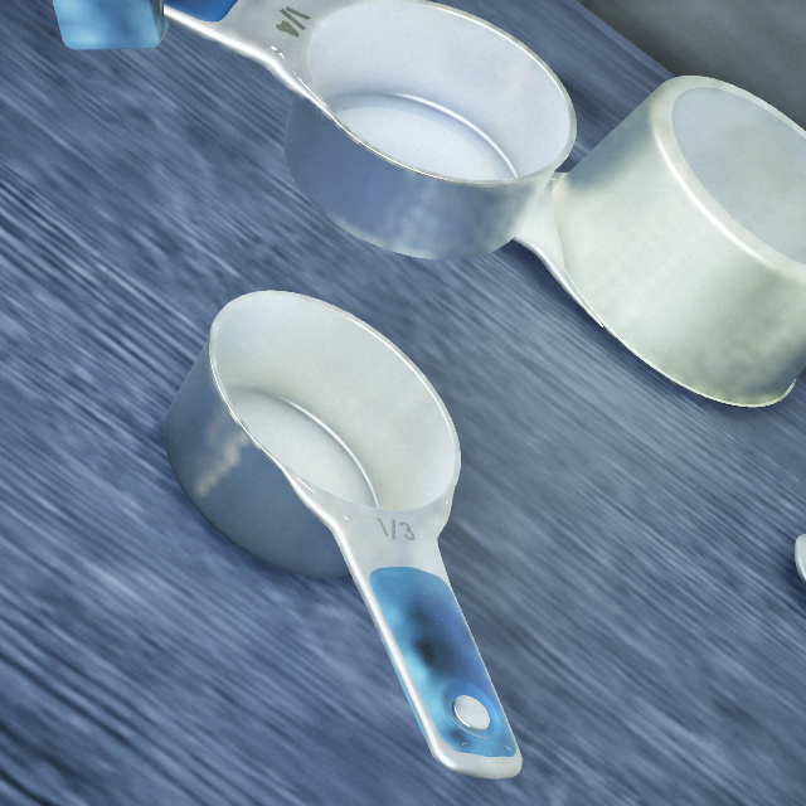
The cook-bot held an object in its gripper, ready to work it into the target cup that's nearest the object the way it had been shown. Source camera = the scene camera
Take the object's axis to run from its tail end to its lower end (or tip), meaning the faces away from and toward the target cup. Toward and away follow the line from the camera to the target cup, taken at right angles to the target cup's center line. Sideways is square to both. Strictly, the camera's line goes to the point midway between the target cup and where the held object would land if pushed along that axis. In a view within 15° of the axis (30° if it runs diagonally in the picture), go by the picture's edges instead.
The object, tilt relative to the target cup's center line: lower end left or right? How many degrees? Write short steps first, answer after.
Lower end at (404, 176)
20 mm back along its center line: (433, 105)
If it were straight, that would be at (454, 111)
The difference has a component of 20.9 px left
At about 4.77 px/mm, that's 20.9 / 4.77 = 4.4 mm
Its tail end leans asin(4.4 / 20) = 13° that way, so its lower end points right
Answer: Right, 13 degrees
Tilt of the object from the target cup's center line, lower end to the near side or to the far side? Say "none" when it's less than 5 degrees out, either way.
Far side
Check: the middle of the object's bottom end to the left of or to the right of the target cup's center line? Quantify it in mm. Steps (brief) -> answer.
Lower end at (404, 176), target cup at (337, 399)
Gap along the axis ≈ 57.5 mm
Pushed straight in, it lands at (268, 352)
Its miss has a component of 83.7 px left
Scale that way ≈ 4.47 px/mm
Offset = 83.7 / 4.47 = 18.7 mm
Answer: Left, 18.7 mm
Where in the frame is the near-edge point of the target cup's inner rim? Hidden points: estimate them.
(287, 465)
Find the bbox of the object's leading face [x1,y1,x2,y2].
[281, 93, 525, 264]
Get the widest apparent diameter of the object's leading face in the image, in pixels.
256 px
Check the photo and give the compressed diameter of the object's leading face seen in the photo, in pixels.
151 px
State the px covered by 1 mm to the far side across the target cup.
2.5
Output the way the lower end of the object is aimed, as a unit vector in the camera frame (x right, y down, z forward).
[-0.30, 0.70, 0.64]
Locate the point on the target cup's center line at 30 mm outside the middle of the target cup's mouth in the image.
(408, 311)
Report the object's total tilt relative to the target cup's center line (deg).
15 degrees
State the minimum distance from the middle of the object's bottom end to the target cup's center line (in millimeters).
18.9 mm
